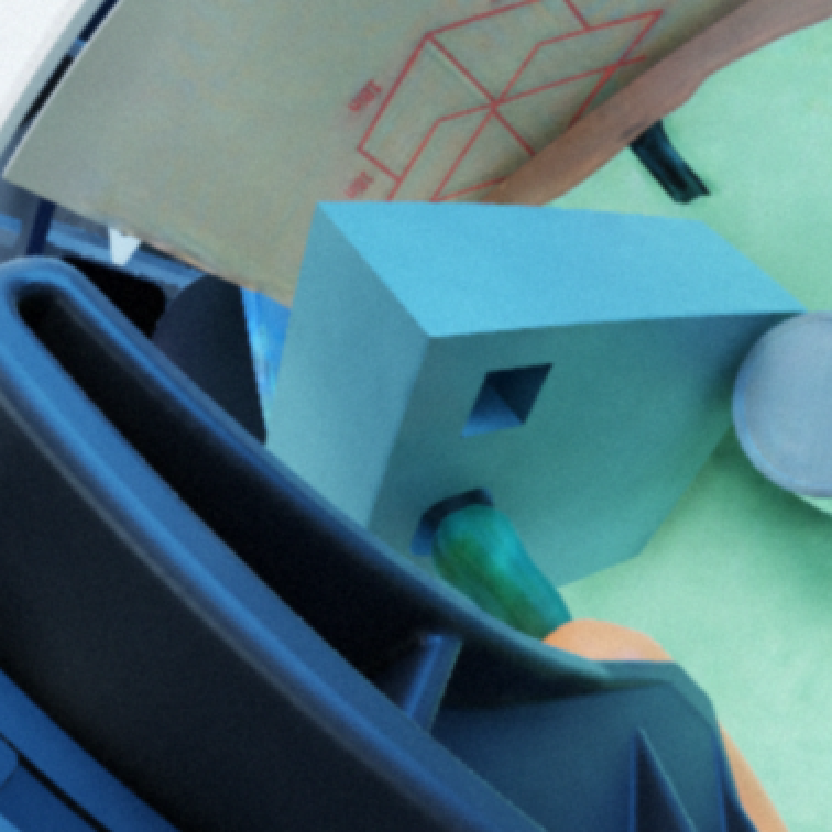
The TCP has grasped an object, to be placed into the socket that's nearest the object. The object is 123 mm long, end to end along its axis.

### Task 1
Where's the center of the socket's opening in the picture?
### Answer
(452,522)
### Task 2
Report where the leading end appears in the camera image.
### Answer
(452,521)
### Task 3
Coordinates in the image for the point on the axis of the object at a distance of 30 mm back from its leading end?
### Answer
(549,639)
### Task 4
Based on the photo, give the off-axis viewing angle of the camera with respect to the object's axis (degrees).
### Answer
68°
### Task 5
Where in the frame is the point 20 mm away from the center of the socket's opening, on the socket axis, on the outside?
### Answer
(506,596)
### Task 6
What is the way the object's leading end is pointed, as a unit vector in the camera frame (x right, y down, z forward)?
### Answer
[-0.63, -0.72, 0.29]
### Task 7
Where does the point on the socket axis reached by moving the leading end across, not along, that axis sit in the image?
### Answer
(460,534)
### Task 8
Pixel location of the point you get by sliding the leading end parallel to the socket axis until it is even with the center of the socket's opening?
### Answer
(443,509)
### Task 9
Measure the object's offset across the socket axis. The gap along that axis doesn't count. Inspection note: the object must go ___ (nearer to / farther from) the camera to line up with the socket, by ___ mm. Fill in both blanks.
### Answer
Farther from, 6.7 mm
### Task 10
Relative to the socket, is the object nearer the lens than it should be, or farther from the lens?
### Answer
Nearer
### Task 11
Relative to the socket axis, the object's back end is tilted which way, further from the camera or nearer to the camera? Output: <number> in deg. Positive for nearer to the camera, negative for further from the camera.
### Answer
-6
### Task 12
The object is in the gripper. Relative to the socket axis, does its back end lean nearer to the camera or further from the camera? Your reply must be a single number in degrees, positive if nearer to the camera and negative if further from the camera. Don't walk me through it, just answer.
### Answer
-6
